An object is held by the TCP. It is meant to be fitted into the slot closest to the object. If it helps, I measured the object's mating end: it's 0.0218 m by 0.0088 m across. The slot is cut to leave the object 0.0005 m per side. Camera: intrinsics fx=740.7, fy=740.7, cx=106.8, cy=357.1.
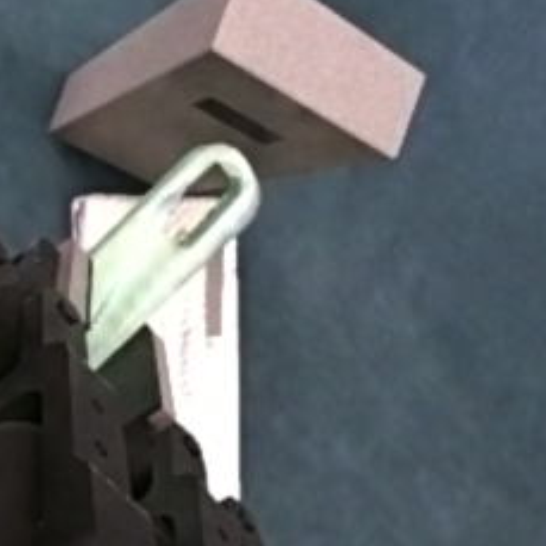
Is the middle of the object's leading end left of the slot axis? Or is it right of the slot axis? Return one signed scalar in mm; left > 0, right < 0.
-4.4
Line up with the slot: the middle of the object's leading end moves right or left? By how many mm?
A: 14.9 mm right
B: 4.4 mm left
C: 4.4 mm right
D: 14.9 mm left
B
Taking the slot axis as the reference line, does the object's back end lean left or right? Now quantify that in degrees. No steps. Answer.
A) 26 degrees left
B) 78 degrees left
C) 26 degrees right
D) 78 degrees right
A
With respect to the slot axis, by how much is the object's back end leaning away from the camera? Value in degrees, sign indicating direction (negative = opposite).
-4
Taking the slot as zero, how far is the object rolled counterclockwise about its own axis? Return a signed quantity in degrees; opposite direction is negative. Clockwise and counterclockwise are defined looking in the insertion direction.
0
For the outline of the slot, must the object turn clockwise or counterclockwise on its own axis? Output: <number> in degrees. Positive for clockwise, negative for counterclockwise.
0
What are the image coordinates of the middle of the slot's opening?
(238, 122)
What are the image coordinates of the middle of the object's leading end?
(242, 164)
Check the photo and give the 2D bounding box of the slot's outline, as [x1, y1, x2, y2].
[191, 96, 286, 145]
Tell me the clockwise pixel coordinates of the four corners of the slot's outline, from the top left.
(191, 104), (211, 96), (286, 139), (263, 145)
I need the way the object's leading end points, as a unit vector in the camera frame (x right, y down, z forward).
[0.72, -0.69, 0.05]
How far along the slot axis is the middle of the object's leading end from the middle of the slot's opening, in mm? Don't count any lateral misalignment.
9.4 mm
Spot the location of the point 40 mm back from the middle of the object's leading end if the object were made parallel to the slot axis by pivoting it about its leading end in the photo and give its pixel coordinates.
(187, 317)
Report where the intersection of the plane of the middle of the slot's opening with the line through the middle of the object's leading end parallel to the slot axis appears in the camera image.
(255, 128)
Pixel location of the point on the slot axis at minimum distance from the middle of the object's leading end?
(225, 157)
